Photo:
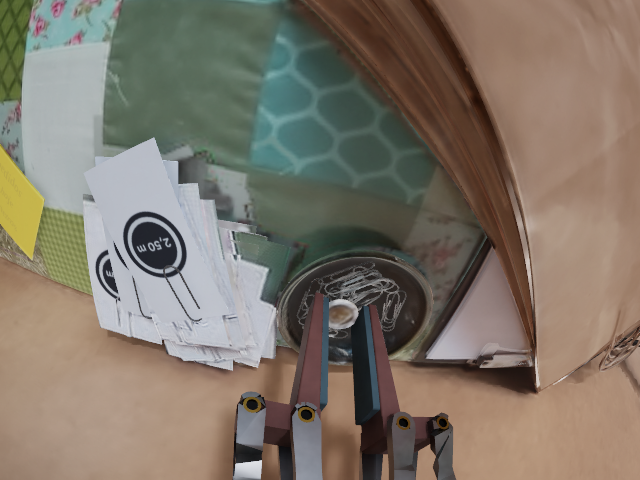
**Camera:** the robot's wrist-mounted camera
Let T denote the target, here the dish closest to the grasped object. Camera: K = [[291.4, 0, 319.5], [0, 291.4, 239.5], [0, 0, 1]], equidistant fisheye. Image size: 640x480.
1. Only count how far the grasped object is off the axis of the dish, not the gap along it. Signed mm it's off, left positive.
9.0 mm
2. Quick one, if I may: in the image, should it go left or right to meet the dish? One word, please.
right
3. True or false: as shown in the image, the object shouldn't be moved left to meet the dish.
True
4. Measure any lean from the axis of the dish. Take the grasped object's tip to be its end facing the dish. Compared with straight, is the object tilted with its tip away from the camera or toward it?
It's tilted with its tip away from the camera.
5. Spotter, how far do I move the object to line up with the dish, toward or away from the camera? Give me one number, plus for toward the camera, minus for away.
-10.0 mm
